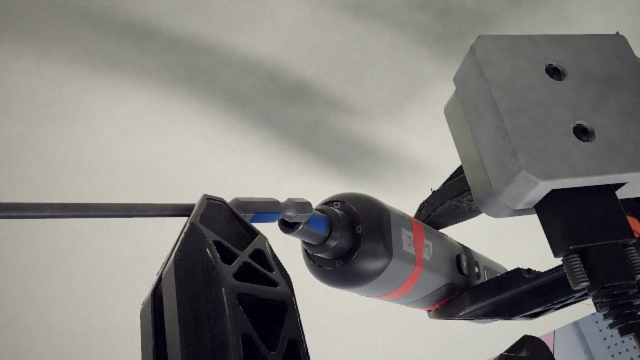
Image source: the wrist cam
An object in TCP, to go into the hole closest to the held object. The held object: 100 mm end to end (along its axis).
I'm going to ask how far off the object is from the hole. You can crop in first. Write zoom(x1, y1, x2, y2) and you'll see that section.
zoom(240, 130, 390, 280)
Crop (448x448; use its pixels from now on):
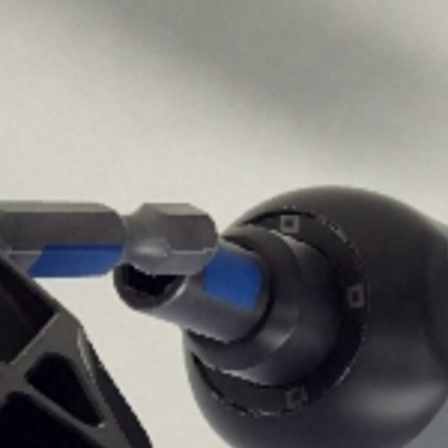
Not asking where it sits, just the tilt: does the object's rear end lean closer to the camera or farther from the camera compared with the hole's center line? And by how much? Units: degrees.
Farther, 9 degrees
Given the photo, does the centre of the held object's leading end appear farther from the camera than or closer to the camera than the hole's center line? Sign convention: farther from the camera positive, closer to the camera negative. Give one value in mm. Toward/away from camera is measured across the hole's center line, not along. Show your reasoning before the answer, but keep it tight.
Leading end at (200, 238), hole at (150, 263)
Gap along the axis ≈ 3.7 mm
Pushed straight in, it lands at (220, 247)
Its miss has a component of 59.1 px closer to the camera
Scale that way ≈ 7.78 px/mm
Offset = 59.1 / 7.78 = 7.6 mm
Answer: -7.6
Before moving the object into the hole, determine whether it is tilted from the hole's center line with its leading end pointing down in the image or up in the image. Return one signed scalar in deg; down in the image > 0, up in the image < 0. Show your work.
Leading end at (200, 238)
20 mm back along its center line: (38, 239)
If it were straight, that would be at (77, 187)
The difference has a component of 62.6 px down in the image
At about 10.94 px/mm, that's 62.6 / 10.94 = 5.7 mm
Its rear end leans asin(5.7 / 20) = 17° that way, so its leading end points up in the image
Answer: -17
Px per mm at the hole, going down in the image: 9.7
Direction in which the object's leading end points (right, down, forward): [0.73, 0.03, 0.68]
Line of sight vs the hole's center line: 38 degrees
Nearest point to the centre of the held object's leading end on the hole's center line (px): (129, 255)
